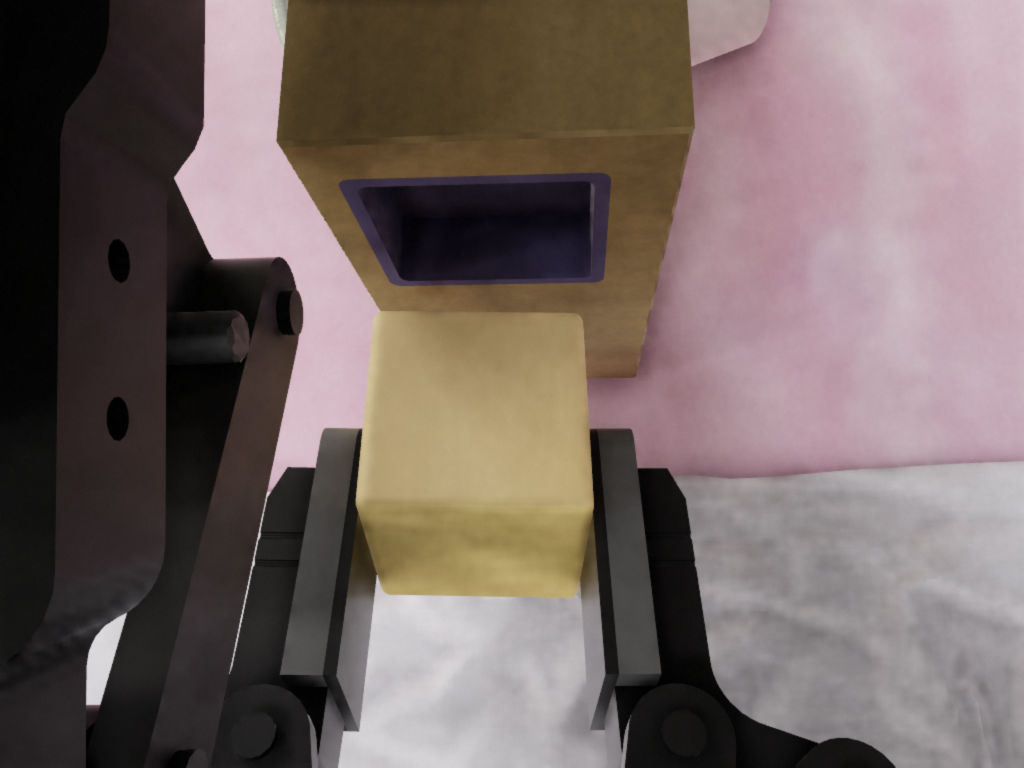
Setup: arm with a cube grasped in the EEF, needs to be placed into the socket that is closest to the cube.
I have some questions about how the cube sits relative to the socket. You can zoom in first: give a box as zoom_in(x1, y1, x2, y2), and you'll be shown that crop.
zoom_in(260, 50, 790, 580)
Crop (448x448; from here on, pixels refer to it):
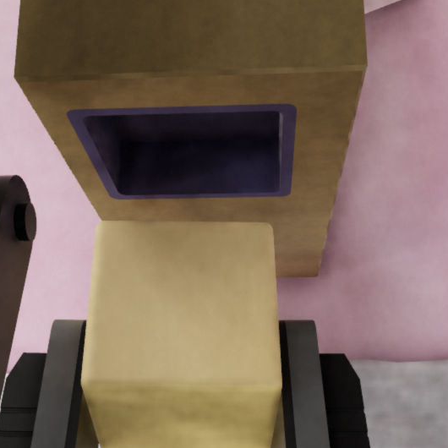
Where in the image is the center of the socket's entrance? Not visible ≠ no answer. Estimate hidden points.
(191, 158)
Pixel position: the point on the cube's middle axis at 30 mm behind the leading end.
(183, 413)
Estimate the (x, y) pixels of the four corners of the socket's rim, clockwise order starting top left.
(80, 116), (283, 109), (280, 192), (120, 196)
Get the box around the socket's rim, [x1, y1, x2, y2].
[80, 109, 283, 196]
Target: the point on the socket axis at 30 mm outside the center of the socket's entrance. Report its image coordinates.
(189, 321)
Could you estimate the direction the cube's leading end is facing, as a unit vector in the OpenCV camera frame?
[0.00, -0.83, 0.56]
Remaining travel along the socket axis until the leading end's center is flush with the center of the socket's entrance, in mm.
16.3 mm
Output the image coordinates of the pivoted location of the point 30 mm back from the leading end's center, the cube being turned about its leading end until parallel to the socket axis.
(184, 427)
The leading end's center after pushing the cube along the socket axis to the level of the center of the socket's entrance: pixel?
(187, 191)
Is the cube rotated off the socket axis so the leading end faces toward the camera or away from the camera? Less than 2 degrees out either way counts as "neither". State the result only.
Away
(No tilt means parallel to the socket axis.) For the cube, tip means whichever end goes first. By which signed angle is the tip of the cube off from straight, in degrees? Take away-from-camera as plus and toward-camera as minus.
+18°
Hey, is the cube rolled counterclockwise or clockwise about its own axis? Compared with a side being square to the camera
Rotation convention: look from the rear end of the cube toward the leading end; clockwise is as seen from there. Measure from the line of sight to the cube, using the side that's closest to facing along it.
Counterclockwise
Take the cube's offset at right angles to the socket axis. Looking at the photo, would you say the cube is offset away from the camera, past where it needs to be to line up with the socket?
Yes
